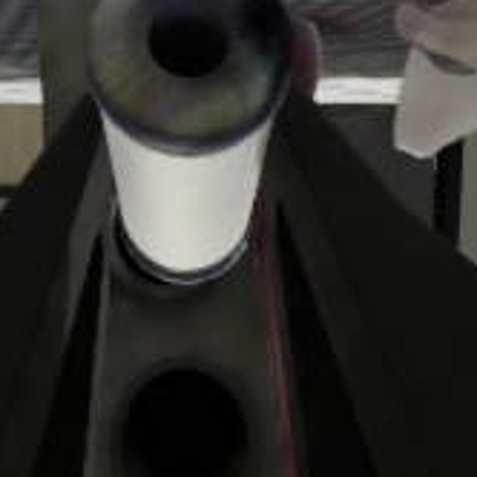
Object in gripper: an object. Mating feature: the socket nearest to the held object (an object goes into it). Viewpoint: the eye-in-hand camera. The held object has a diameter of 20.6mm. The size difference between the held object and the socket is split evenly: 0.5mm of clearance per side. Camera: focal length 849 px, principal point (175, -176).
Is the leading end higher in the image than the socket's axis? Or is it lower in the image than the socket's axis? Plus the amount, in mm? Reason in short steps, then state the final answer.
Leading end at (185, 207), socket at (162, 230)
Gap along the axis ≈ 30.8 mm
Pushed straight in, it lands at (188, 203)
Its miss has a component of 27.1 px toward the top of the picture
Scale that way ≈ 5.99 px/mm
Offset = 27.1 / 5.99 = 4.5 mm
Answer: Higher, 4.5 mm

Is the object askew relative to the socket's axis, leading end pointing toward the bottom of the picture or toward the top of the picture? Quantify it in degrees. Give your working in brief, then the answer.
Leading end at (185, 207)
50 mm back along its center line: (187, 76)
If it were straight, that would be at (178, 220)
The difference has a component of 145.2 px toward the top of the picture
At about 10.56 px/mm, that's 145.2 / 10.56 = 13.7 mm
Its rear end leans asin(13.7 / 50) = 16° that way, so its leading end points toward the bottom of the picture
Answer: Down, 16°

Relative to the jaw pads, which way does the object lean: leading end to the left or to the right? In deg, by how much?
0°

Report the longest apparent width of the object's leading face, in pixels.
146 px

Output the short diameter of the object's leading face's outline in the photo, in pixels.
136 px

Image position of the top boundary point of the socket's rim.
(162, 166)

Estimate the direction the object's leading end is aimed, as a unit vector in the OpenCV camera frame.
[0.00, 0.63, 0.78]
